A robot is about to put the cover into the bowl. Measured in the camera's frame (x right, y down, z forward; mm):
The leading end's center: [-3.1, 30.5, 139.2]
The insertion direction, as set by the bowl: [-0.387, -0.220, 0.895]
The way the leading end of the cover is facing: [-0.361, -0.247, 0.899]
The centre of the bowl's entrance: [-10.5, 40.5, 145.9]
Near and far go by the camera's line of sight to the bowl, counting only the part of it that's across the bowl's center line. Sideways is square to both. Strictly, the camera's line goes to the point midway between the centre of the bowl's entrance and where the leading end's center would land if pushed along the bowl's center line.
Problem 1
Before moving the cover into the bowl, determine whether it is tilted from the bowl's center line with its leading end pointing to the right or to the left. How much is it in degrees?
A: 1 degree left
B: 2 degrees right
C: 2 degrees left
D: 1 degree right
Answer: B
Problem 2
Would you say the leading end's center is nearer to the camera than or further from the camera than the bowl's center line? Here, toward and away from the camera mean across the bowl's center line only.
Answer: nearer
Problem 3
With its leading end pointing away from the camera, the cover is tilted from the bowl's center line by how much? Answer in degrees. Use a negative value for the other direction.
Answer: 0
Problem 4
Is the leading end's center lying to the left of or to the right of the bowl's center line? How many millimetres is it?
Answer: right, 11 mm
